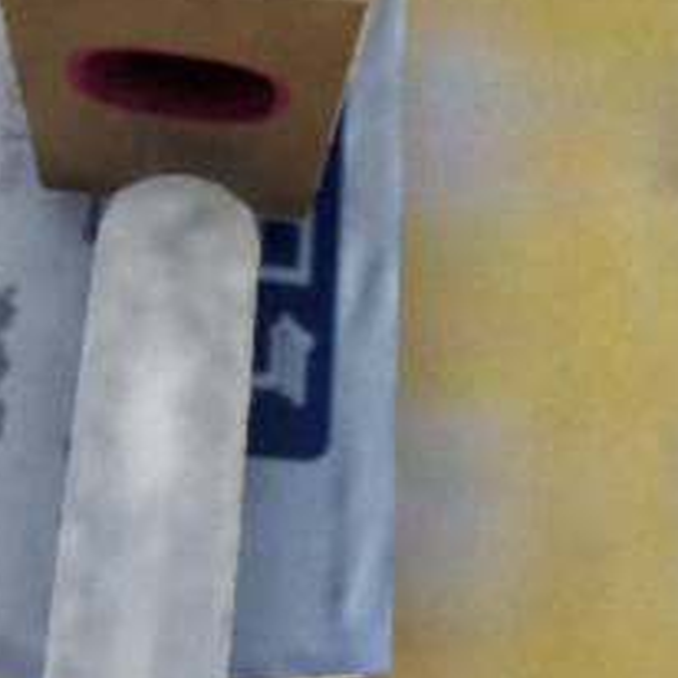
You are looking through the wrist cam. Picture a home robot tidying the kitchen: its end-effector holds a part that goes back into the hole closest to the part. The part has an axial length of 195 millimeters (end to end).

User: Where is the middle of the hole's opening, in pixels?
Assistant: (178, 87)
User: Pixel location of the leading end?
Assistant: (187, 179)
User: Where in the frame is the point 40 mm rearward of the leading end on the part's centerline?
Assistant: (129, 627)
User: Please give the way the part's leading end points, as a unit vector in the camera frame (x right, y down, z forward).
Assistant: [0.10, -0.96, 0.28]
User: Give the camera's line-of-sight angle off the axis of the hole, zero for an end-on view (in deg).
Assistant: 60.4 degrees
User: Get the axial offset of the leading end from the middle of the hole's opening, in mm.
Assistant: 2.6 mm
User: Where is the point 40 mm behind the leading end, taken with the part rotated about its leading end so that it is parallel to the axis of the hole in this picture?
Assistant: (134, 630)
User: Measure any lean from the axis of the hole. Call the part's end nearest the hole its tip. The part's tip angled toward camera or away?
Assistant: away
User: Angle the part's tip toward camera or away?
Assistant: toward
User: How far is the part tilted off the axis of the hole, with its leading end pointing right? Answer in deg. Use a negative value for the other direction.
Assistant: 0.6
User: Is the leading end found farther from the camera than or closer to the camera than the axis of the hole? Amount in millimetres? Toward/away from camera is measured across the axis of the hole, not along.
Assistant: farther, 11.0 mm
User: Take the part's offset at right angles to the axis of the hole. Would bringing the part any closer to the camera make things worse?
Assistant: No
